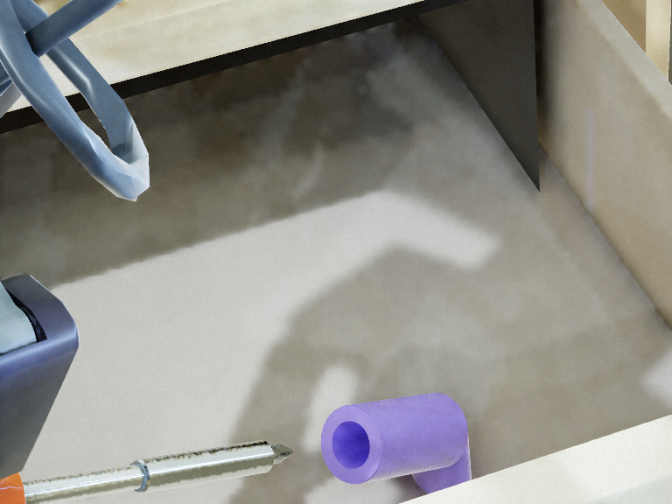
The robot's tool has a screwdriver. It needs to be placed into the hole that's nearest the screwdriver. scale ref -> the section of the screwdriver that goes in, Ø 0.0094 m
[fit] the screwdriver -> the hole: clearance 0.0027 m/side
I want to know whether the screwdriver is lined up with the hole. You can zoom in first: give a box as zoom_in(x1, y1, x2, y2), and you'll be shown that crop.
zoom_in(190, 274, 420, 504)
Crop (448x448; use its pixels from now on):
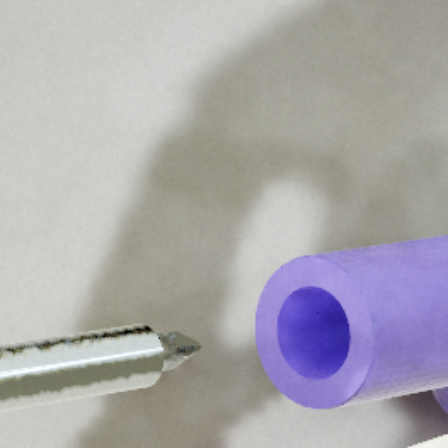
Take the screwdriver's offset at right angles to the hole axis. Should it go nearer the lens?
No
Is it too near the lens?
Yes
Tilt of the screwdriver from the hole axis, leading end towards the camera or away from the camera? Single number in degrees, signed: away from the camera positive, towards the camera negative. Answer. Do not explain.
-7
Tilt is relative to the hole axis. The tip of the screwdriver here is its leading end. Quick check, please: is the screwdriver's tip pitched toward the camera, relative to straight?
Yes
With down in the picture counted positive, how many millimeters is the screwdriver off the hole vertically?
-0.9 mm
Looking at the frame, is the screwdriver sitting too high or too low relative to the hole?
Too high
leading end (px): [199, 346]
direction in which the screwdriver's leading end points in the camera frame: [0.71, -0.05, 0.70]
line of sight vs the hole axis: 39°
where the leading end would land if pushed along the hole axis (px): [320, 326]
